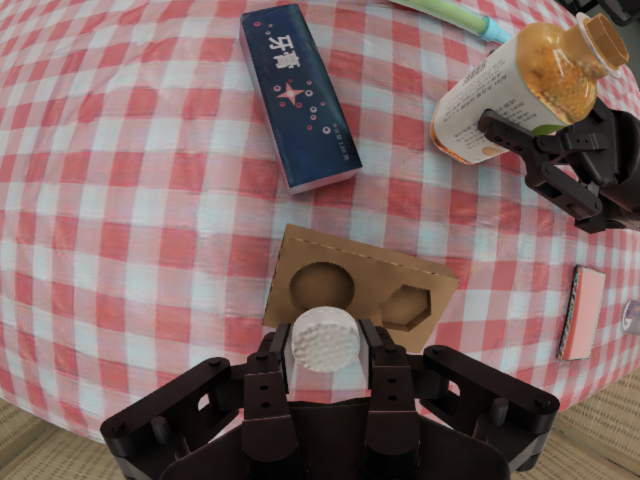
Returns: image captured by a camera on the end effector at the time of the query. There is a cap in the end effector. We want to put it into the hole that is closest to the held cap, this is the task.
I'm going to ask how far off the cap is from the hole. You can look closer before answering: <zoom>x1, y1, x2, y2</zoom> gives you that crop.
<zoom>230, 170, 400, 340</zoom>
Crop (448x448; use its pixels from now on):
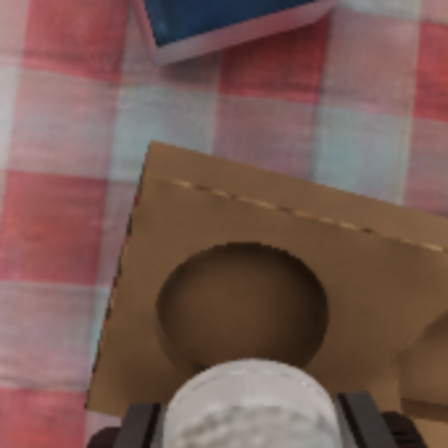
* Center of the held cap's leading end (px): (250, 431)
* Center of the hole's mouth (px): (241, 321)
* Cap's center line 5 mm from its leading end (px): (251, 446)
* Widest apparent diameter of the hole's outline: 175 px
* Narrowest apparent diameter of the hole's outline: 148 px
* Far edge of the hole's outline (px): (247, 390)
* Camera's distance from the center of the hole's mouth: 17.1 cm
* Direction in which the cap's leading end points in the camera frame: [-0.02, -0.34, 0.94]
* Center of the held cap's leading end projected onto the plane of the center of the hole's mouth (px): (245, 372)
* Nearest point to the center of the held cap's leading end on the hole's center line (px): (246, 376)

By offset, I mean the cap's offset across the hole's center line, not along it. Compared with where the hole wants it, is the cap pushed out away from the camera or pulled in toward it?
Pushed out

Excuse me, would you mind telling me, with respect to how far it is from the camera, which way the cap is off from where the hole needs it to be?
Too far from the camera
